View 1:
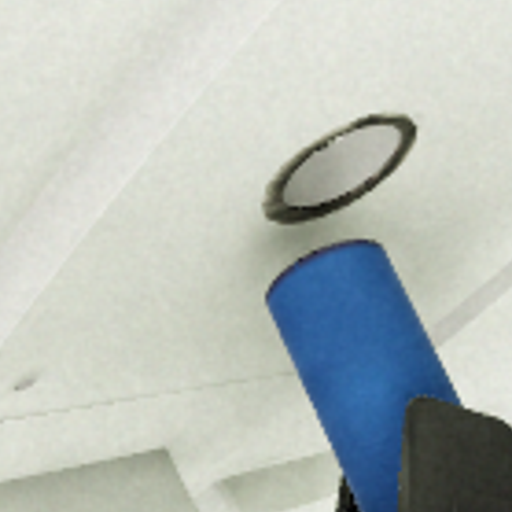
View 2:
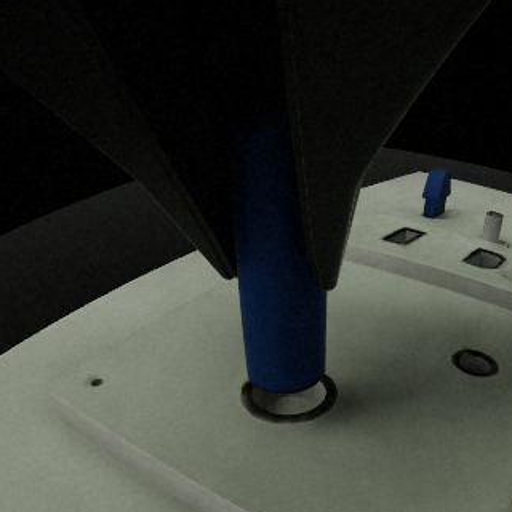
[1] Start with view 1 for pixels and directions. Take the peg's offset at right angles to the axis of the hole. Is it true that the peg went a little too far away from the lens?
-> No

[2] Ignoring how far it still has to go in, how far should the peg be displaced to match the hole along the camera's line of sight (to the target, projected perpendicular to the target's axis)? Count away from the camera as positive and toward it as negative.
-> +3.8 mm

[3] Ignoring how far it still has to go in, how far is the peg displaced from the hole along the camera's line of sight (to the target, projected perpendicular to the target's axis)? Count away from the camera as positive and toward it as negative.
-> -3.8 mm

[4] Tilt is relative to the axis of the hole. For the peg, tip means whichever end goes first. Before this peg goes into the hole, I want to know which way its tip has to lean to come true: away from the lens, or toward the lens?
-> Toward the lens

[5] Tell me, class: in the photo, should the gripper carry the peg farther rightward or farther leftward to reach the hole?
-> It should carry it farther rightward.

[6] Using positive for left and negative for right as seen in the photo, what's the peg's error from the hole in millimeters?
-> +8.7 mm

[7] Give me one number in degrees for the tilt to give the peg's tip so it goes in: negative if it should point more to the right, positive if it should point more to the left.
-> +5°

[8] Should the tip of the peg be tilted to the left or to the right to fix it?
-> The tip should be tilted to the left.
